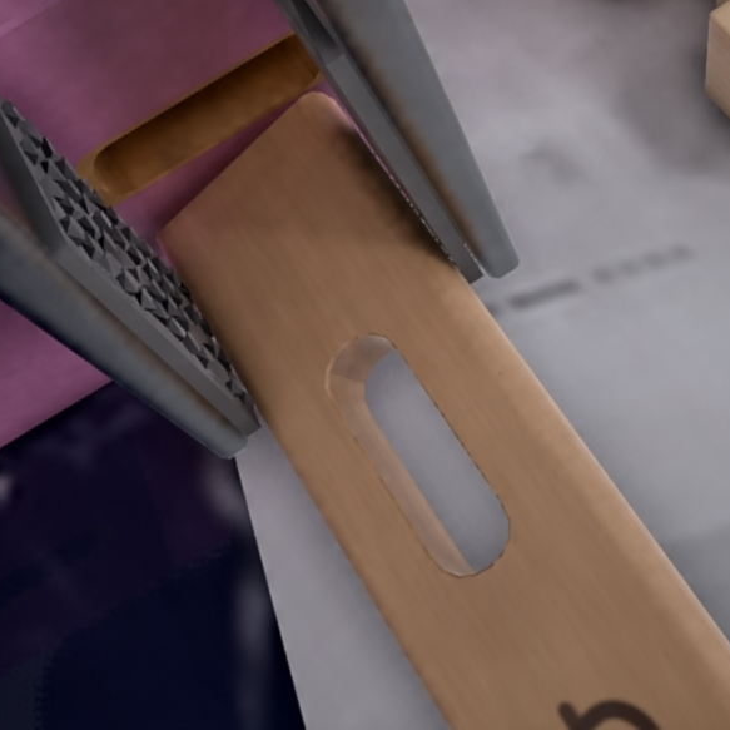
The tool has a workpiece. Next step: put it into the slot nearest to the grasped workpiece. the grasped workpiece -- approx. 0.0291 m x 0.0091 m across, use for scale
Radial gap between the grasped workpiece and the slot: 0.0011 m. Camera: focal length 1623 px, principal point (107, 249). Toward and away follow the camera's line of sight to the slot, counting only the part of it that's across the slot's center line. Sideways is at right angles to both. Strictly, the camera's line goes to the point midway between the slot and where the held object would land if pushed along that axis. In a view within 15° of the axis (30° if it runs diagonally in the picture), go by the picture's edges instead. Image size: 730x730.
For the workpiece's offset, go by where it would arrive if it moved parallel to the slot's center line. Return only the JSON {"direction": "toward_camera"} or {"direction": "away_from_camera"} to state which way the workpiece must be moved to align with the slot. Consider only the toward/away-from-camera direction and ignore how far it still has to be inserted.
{"direction": "toward_camera"}

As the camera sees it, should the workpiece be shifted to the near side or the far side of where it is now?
the near side

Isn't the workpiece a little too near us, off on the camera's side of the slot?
No

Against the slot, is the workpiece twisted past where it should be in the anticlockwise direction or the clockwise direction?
anticlockwise

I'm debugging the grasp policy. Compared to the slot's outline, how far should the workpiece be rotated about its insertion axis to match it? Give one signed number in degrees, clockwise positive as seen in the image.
23°

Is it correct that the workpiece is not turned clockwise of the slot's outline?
Yes

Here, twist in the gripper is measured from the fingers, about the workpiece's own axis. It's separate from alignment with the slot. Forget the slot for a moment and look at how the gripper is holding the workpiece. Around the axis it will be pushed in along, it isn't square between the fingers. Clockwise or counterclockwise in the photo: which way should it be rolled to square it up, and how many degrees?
clockwise, 15 degrees

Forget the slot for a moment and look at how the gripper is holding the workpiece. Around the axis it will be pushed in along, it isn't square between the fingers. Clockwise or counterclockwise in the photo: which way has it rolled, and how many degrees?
counterclockwise, 15 degrees

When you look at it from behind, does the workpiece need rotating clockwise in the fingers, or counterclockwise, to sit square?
clockwise
